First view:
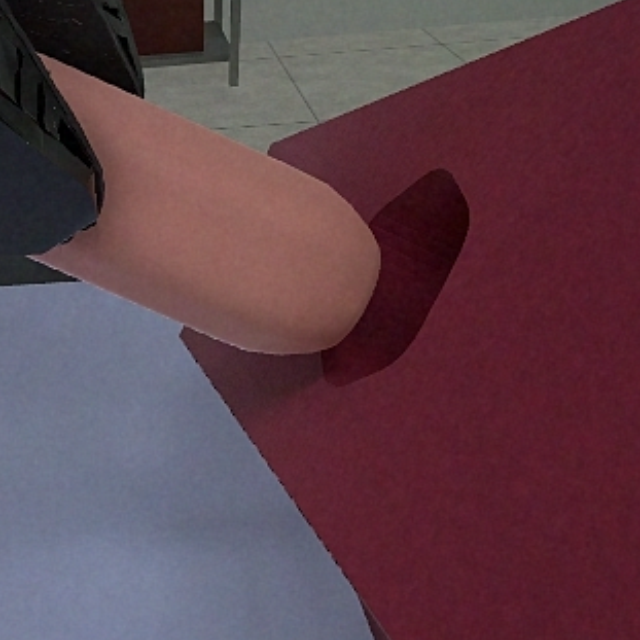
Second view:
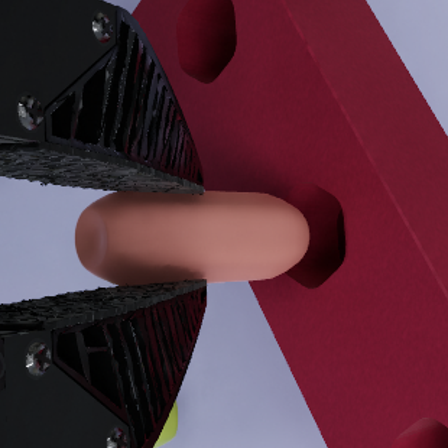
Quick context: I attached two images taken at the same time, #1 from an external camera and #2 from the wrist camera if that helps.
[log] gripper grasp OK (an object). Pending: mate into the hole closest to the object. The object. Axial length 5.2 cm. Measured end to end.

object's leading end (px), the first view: (348, 295)
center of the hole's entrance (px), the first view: (383, 278)
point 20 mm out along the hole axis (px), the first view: (219, 201)
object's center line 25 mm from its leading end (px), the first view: (146, 206)
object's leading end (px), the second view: (292, 235)
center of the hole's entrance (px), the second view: (308, 235)
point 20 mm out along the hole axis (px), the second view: (243, 235)
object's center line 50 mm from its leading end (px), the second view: (101, 238)
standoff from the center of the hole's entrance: 1.8 mm
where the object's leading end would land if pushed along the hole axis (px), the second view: (297, 235)
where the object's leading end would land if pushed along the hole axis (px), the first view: (362, 302)

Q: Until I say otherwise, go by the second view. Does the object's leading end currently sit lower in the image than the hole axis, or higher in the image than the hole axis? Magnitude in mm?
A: lower, 0.1 mm

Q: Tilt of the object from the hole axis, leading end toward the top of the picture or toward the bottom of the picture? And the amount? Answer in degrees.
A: up, 1°

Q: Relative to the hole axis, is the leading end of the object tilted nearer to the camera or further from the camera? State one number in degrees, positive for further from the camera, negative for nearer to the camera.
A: -1

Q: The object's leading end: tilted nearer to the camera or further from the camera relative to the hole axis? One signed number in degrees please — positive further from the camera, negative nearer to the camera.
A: -1

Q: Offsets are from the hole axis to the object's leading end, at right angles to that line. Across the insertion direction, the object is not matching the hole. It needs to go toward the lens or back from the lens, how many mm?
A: Toward the lens, 3.9 mm.

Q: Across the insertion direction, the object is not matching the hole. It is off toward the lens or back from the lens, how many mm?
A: Back from the lens, 3.9 mm.
